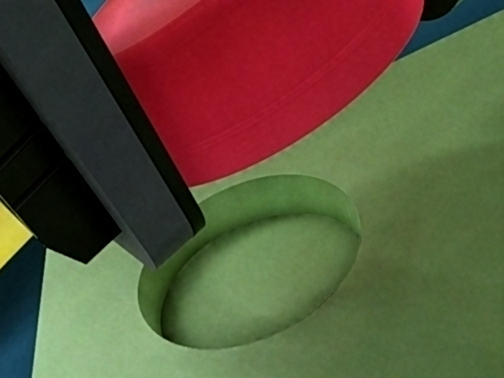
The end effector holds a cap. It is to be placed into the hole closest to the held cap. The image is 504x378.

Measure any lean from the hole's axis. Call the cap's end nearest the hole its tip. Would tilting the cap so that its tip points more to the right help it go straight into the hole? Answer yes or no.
no
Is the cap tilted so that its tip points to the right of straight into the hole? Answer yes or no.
yes
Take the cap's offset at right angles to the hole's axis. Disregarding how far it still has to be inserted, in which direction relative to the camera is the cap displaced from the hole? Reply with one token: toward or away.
toward
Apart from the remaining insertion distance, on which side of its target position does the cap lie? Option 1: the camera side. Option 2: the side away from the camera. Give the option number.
1
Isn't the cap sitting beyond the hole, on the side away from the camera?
No
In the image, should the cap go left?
Yes
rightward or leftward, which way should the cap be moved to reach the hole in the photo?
leftward
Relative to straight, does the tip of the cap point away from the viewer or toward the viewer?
toward
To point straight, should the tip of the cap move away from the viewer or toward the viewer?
away
